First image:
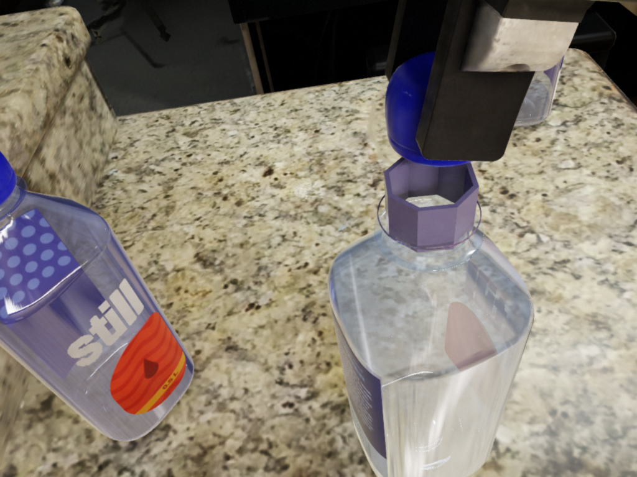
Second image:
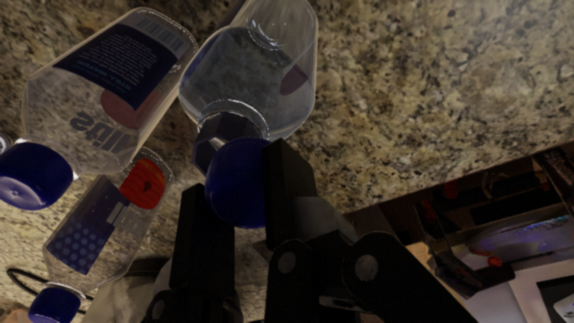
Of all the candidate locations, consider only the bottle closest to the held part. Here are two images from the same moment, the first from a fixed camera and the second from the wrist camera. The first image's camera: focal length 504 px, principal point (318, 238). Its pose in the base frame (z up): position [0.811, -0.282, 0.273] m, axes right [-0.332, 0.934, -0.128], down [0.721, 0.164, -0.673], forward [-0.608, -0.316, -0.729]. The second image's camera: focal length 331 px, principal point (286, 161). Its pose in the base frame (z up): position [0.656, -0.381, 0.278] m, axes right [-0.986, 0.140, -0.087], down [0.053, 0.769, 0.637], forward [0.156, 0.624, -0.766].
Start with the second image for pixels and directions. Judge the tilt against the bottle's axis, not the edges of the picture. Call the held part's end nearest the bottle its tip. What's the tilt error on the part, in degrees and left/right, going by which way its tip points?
2° left
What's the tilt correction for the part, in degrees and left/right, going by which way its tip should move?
2° right
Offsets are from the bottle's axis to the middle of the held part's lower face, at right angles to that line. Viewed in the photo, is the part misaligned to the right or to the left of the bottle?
Right
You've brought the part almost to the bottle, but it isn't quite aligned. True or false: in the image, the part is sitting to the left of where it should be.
False
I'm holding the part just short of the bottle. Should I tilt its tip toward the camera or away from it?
Toward the camera.
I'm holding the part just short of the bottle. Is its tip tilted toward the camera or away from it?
Away from the camera.
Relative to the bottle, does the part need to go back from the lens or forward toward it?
Back from the lens, 5.3 mm.
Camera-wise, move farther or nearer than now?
Farther
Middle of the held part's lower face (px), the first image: (442, 136)
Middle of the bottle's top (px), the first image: (429, 178)
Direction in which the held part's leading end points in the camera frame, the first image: [0.15, 0.71, 0.68]
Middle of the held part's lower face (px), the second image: (253, 168)
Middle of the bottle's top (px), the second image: (222, 160)
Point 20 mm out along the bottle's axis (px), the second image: (209, 195)
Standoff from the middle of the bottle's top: 4.6 mm
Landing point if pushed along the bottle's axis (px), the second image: (254, 160)
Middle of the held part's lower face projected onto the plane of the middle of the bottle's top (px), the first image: (441, 149)
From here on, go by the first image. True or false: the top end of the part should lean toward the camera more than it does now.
True
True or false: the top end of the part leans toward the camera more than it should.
False
